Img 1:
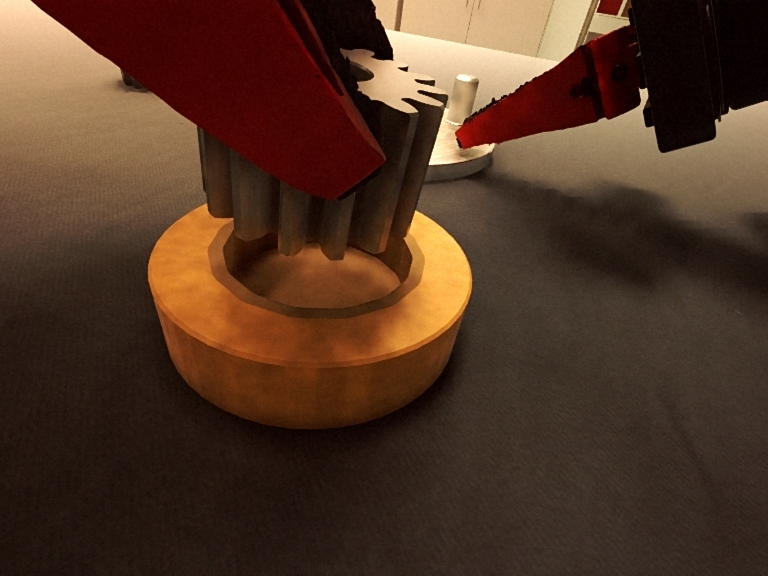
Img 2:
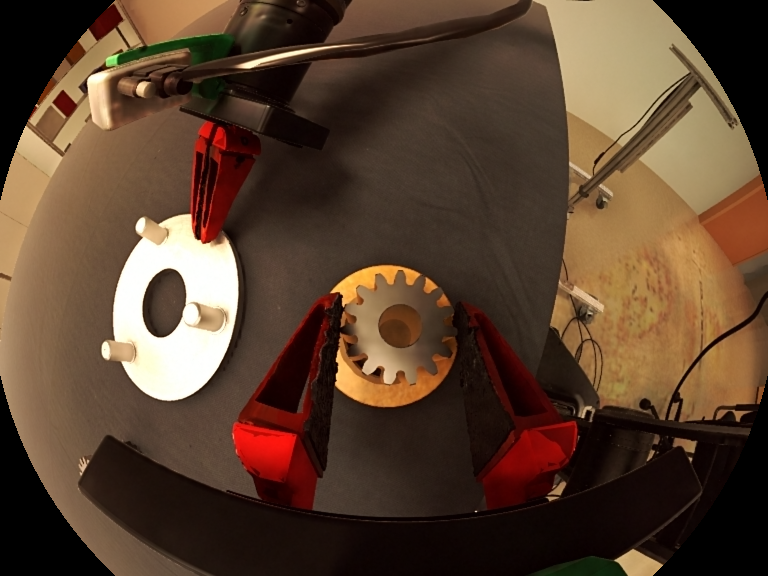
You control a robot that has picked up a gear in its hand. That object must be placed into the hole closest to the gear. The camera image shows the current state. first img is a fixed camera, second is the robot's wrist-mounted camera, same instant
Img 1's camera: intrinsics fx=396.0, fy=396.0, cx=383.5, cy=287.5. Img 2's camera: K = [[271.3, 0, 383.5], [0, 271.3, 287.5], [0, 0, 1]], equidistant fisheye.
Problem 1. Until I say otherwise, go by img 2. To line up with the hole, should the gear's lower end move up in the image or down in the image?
up

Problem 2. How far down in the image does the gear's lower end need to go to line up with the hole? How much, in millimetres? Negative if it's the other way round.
-1.6

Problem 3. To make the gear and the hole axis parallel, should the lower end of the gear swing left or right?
right

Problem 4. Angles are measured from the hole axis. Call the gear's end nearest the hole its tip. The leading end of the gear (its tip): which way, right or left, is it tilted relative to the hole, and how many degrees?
Left, 4°

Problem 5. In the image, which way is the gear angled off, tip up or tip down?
Tip down

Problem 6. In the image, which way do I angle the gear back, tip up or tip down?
Tip up

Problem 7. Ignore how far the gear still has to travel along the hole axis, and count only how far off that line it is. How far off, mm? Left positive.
-3.1 mm

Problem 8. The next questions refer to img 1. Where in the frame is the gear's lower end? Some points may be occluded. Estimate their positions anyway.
(314, 198)

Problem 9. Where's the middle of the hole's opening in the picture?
(321, 248)

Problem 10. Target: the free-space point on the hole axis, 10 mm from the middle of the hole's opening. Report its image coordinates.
(322, 209)

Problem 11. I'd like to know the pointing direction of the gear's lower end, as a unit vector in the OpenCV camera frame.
[-0.20, 0.74, 0.64]

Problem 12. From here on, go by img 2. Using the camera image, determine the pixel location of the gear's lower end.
(394, 336)

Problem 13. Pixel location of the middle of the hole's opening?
(386, 334)

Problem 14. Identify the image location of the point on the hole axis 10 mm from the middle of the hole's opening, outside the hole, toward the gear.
(387, 333)

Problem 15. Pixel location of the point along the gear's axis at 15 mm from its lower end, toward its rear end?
(397, 330)

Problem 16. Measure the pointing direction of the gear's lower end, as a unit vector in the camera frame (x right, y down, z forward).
[-0.06, 0.31, 0.95]

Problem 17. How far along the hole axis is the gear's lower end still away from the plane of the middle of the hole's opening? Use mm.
14.0 mm

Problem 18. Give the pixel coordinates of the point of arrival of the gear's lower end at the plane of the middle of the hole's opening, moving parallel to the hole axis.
(393, 337)

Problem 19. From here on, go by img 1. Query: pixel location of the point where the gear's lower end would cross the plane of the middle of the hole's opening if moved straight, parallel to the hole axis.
(313, 254)

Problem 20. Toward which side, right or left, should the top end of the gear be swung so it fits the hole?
left

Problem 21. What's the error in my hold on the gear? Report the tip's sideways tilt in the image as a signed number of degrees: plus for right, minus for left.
-4°

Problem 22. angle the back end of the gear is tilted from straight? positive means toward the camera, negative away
+4°

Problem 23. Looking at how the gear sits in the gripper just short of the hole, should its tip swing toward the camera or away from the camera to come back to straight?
Its tip should swing 4° toward the camera.
